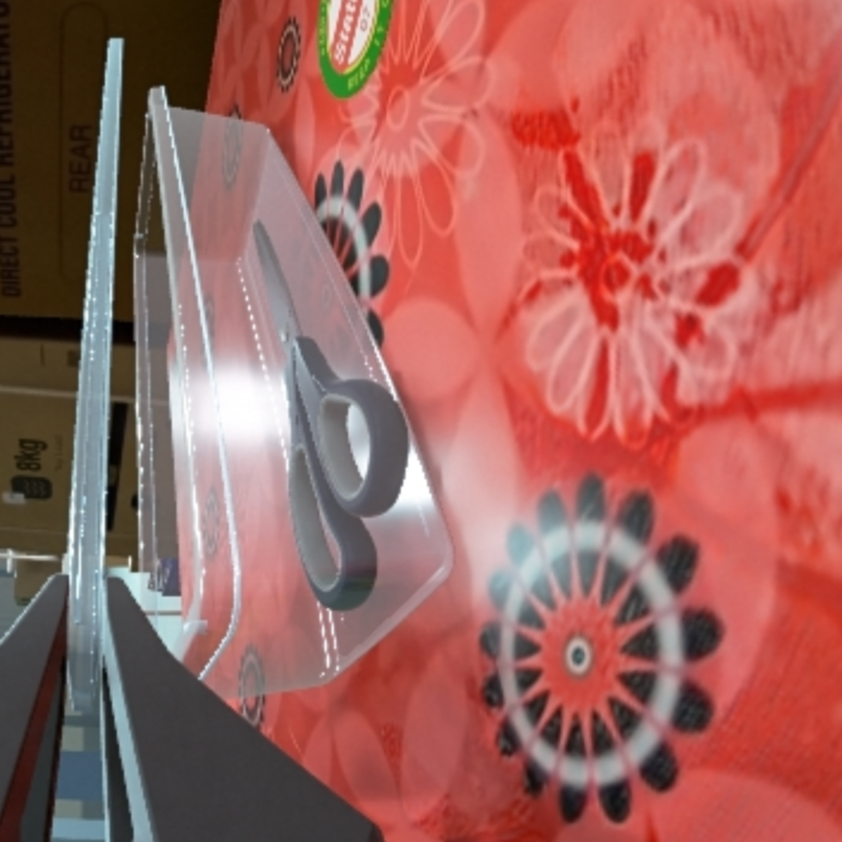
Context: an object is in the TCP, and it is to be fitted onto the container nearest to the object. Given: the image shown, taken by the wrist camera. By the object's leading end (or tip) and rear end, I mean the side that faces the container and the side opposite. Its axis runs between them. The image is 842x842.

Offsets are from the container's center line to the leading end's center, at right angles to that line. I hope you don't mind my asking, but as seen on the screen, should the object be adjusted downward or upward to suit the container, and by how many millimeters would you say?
Downward, 9.9 mm
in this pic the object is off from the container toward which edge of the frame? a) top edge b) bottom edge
a
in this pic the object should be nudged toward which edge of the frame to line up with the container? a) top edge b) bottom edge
b
